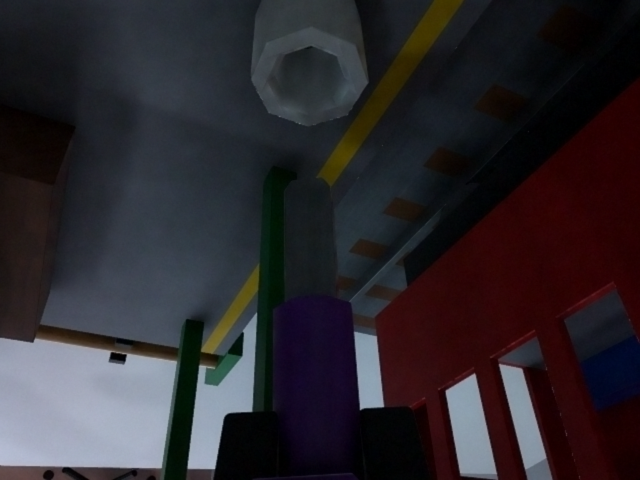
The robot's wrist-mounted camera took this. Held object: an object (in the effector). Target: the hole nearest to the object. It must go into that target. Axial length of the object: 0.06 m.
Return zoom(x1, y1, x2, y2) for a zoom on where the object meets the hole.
zoom(90, 0, 450, 360)
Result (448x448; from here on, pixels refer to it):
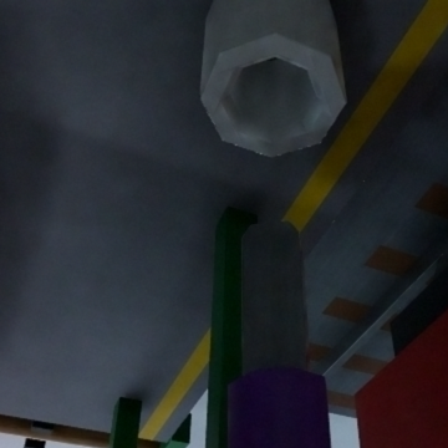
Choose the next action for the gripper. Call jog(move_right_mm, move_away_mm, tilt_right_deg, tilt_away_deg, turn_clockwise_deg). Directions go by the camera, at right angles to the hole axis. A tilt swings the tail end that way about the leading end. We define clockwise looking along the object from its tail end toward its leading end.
jog(0.6, -4.9, -1, -7, 0)
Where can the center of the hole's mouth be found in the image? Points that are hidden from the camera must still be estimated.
[273, 101]
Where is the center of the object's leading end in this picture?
[272, 233]
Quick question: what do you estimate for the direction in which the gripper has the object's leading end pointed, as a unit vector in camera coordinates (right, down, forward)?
[-0.04, -0.86, 0.51]
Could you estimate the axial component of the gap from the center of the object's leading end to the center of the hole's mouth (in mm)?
24.4 mm
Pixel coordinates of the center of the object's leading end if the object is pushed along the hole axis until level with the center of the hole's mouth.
[270, 125]
